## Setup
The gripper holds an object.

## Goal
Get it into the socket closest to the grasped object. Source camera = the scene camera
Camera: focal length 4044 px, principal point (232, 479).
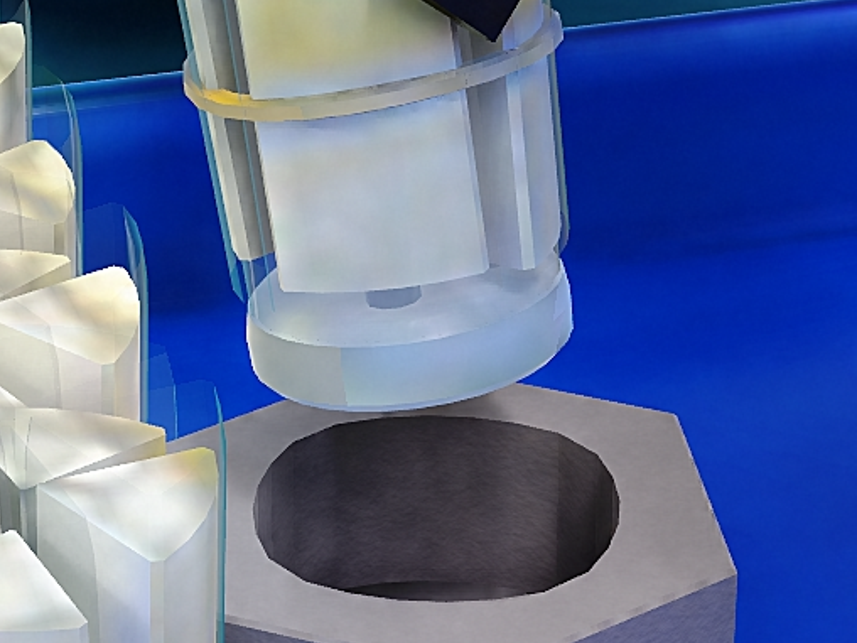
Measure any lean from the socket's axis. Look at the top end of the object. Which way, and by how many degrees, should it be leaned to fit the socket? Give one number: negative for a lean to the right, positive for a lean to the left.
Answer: -8°
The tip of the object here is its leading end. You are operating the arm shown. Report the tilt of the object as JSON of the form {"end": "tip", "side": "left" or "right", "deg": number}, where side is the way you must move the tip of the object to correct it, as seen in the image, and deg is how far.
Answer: {"end": "tip", "side": "left", "deg": 8}
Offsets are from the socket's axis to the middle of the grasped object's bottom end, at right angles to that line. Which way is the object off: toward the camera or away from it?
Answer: Away from the camera, 3.1 mm.
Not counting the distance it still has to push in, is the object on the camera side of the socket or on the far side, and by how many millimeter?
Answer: On the far side, 3.1 mm.
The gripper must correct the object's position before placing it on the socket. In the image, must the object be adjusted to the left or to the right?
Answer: To the right
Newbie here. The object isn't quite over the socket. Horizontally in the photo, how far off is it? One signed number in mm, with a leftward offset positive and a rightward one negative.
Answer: +2.6 mm
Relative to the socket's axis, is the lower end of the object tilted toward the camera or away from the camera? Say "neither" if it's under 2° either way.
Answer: Toward
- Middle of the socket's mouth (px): (436, 505)
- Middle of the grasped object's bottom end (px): (413, 352)
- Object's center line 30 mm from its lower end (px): (378, 100)
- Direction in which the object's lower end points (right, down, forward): [0.15, 0.91, 0.38]
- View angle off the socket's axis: 59°
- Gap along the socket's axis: 18.2 mm
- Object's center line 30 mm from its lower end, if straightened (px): (414, 110)
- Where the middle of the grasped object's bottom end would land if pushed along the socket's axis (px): (413, 491)
